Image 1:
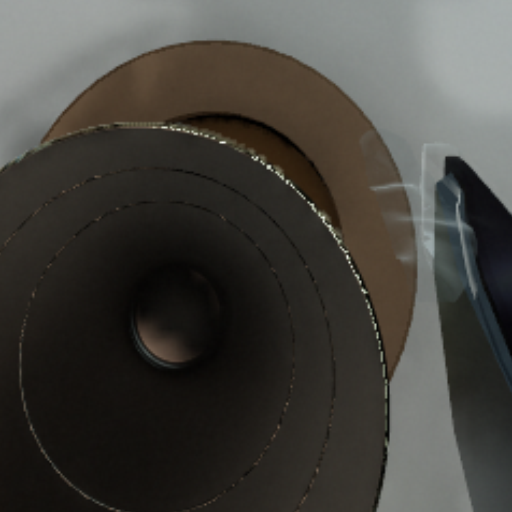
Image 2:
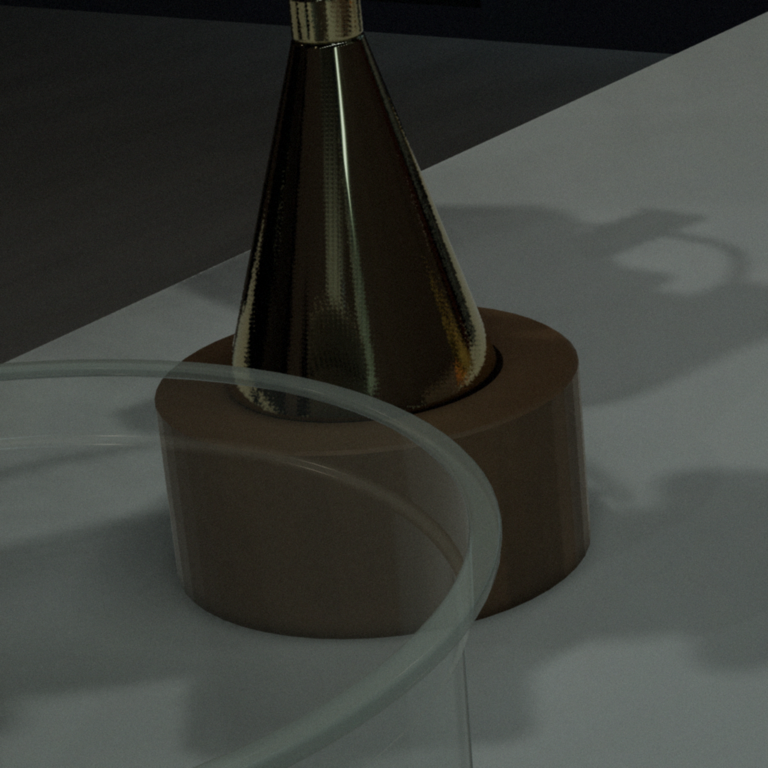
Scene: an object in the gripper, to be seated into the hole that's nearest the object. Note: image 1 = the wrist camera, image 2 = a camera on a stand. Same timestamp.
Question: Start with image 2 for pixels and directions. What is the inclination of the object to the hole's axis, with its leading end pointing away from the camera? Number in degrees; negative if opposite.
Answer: 1
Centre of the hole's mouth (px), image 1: [209, 253]
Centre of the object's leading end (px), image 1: [211, 258]
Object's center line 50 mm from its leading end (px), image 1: [193, 289]
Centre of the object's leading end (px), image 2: [361, 370]
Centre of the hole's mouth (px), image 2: [365, 371]
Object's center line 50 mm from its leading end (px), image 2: [336, 120]
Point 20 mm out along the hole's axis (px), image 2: [355, 273]
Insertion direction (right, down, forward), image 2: [0.09, 0.93, 0.35]
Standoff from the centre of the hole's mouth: 0 mm
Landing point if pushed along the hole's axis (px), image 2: [361, 372]
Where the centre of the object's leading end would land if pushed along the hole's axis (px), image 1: [211, 258]

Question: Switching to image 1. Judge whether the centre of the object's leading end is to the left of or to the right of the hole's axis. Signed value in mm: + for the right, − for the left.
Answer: 0
